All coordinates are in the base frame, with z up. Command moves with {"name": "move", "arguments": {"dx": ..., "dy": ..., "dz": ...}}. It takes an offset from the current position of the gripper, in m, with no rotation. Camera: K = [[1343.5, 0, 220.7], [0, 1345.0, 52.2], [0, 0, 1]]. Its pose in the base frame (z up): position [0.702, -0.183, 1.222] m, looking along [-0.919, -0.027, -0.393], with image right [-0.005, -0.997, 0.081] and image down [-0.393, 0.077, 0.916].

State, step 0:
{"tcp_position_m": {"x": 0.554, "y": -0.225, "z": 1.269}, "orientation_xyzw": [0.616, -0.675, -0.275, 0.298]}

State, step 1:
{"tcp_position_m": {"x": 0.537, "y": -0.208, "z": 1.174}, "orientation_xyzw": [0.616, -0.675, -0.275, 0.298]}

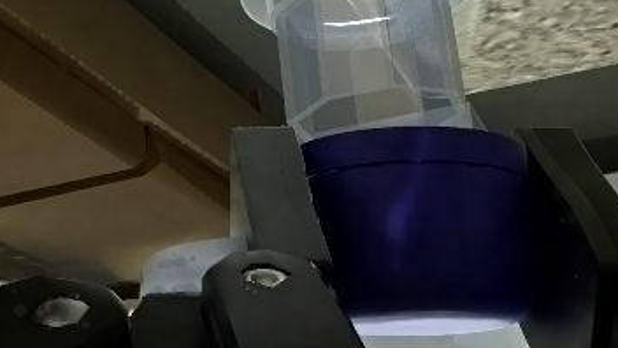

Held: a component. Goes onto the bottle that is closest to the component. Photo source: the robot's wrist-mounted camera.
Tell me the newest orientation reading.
[0.616, -0.675, -0.275, 0.298]
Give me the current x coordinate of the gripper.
0.537 m
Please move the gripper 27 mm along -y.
{"name": "move", "arguments": {"dx": 0.000, "dy": -0.027, "dz": 0.000}}
